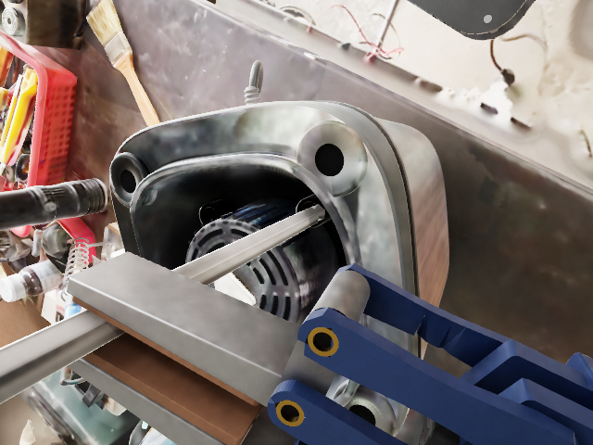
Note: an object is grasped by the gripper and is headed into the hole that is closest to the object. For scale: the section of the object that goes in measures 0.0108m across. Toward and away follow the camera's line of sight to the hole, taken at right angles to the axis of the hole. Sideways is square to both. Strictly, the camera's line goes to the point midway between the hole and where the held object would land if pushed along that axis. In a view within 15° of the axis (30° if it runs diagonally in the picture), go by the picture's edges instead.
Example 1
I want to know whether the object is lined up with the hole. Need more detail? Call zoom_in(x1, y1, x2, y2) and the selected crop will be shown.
zoom_in(270, 150, 370, 250)
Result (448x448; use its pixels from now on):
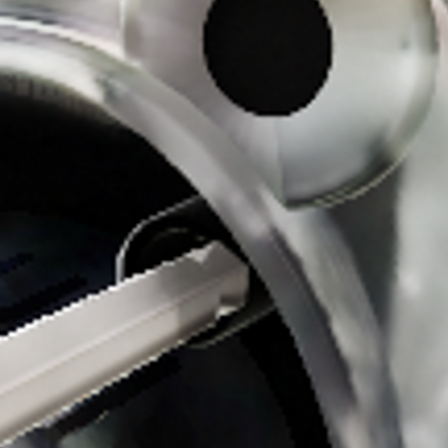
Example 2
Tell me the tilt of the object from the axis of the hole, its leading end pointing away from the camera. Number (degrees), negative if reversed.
8
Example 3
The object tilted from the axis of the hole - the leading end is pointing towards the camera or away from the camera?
Away
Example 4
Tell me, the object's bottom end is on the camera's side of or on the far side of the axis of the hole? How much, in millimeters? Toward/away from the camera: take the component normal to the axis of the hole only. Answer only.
8.1 mm to the camera's side
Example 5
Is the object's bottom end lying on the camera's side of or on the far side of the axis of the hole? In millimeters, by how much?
8.1 mm to the camera's side
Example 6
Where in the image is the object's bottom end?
(223, 275)
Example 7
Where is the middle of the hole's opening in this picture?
(178, 282)
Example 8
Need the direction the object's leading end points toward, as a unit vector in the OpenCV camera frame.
[0.38, -0.19, 0.91]
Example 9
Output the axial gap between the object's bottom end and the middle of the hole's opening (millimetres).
1.7
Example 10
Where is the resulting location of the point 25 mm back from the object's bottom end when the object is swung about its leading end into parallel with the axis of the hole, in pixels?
(138, 320)
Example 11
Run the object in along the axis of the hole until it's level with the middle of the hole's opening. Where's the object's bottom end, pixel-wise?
(229, 273)
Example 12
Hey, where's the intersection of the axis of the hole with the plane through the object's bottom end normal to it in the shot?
(172, 285)
